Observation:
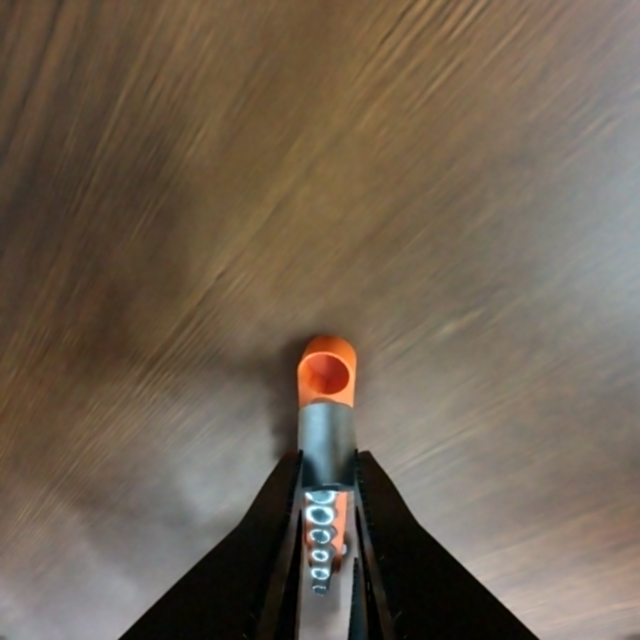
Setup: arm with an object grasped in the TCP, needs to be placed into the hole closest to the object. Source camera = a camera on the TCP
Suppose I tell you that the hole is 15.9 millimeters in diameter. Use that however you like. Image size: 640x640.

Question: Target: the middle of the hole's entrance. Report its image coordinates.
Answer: [325, 374]
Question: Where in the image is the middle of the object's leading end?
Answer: [326, 410]
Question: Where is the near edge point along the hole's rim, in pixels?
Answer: [330, 354]
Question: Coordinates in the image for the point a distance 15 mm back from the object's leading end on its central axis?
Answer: [328, 466]
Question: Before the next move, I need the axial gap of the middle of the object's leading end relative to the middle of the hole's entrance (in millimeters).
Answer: 17.7
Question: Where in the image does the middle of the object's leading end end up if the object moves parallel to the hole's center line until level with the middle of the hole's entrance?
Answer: [335, 374]
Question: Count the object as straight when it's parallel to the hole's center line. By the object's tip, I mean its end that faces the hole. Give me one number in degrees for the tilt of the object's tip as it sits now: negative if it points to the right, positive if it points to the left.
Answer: +15.8°
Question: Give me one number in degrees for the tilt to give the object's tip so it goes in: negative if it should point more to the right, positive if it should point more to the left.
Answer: -15.8°
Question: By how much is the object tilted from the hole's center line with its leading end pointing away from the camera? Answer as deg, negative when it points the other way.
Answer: -28.6
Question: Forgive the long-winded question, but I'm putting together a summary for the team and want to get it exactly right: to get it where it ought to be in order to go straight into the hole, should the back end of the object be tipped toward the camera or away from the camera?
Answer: Toward
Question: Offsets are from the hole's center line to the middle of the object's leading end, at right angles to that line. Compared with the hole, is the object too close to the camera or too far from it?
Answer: Too close
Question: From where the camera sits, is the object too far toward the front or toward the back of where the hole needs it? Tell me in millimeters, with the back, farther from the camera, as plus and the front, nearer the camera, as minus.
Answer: -1.2 mm
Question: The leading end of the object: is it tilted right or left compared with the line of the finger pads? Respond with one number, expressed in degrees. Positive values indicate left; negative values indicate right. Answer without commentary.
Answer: 0.8
